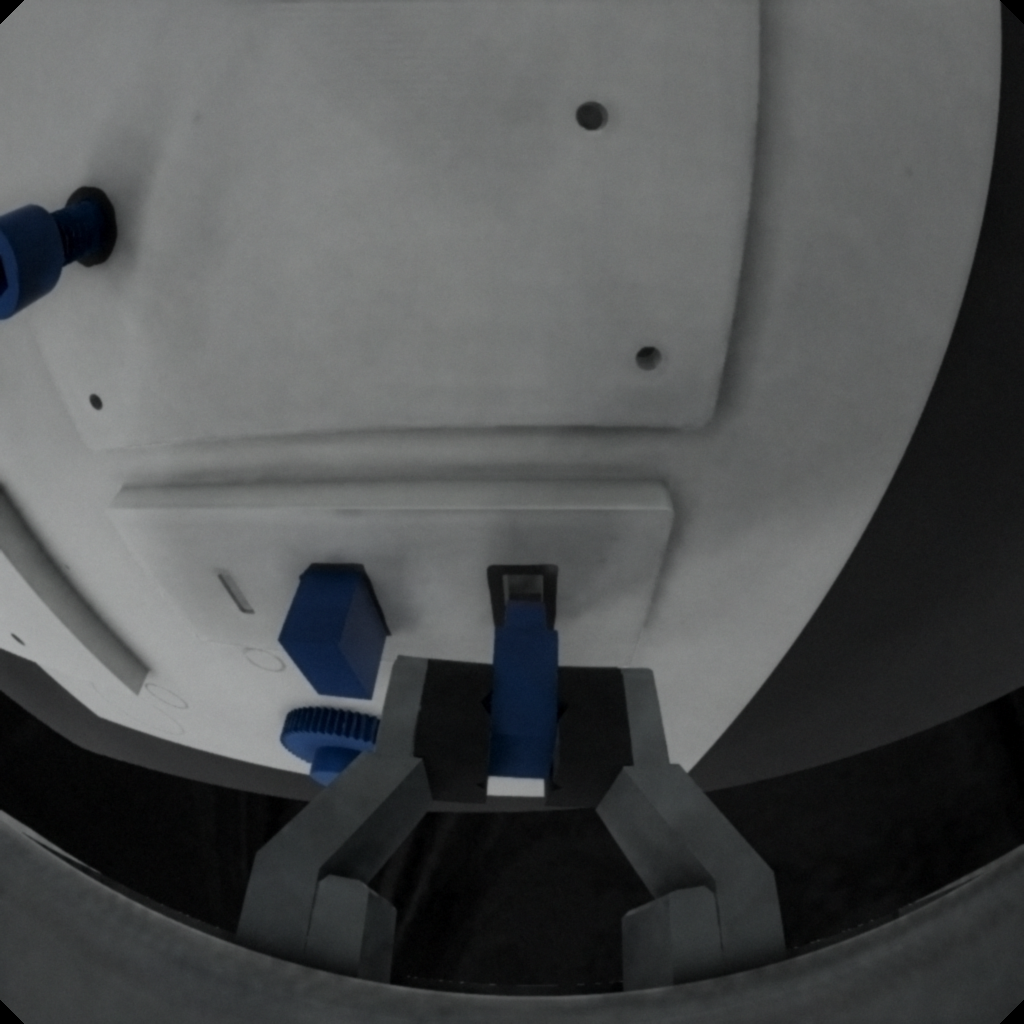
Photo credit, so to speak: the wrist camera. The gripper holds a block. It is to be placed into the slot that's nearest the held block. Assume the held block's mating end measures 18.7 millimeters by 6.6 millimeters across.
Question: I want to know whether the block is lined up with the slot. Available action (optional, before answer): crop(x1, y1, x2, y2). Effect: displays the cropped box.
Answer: crop(300, 460, 690, 850)
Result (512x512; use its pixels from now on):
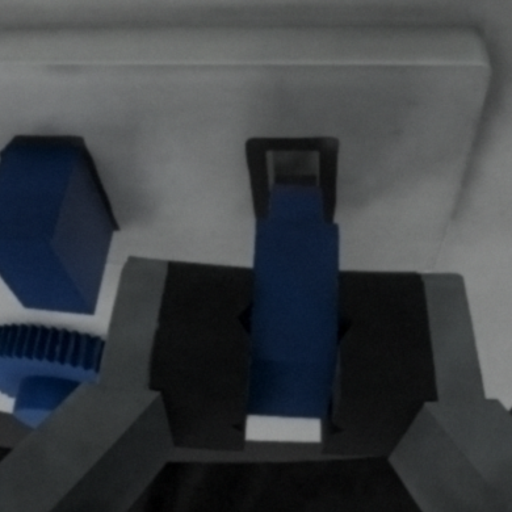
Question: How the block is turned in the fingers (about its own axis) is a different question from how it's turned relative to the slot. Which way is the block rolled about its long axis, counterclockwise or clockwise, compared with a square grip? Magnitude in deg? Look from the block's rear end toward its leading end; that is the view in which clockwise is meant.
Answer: 0°
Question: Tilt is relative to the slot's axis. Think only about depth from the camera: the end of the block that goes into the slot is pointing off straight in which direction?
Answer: Away from the camera
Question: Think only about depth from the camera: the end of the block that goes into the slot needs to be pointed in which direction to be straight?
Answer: Toward the camera
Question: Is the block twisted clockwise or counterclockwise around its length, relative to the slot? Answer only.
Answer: clockwise
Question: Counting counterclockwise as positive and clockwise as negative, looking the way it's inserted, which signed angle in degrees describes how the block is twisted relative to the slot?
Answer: -5°
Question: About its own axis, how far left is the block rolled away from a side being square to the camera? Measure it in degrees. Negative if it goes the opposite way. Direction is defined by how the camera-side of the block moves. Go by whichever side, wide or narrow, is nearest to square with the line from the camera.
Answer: -4
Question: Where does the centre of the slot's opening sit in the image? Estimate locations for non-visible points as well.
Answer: [293, 192]
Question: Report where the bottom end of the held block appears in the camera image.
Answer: [290, 241]
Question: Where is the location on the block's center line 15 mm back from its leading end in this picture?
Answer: [290, 316]
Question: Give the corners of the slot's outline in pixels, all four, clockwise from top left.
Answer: [264, 149], [320, 150], [318, 228], [270, 228]
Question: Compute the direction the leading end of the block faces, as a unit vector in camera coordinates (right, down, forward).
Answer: [0.02, -0.38, 0.92]
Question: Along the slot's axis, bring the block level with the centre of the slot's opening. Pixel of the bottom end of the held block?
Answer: [292, 191]
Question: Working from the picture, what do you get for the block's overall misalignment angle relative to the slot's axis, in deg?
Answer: 20
